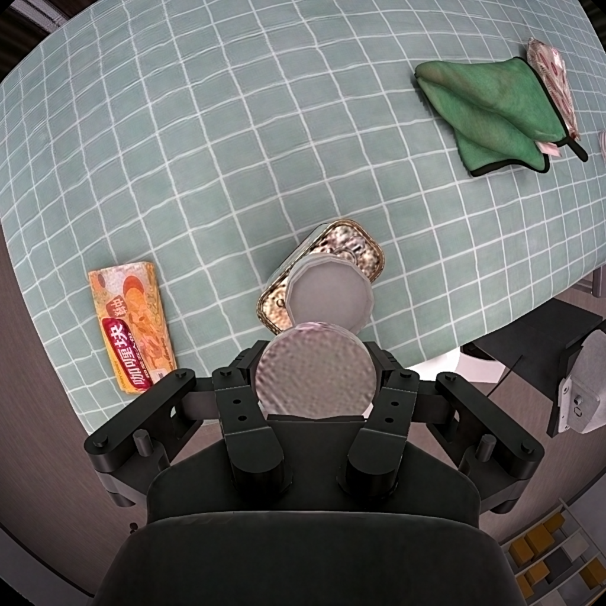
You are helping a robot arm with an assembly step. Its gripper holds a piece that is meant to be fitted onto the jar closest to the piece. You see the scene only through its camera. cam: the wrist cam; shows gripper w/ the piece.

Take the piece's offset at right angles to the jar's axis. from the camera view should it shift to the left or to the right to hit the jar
to the right
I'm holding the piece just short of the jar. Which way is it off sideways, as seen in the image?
Left.
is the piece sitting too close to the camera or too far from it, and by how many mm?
too far from the camera, 22.2 mm
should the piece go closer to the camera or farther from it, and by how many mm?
closer to the camera, 22.2 mm
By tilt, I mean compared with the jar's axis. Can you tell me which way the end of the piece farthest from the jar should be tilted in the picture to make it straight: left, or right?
Right
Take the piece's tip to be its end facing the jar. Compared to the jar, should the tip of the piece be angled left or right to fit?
Left.
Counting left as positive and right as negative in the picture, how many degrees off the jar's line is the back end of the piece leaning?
5.6°
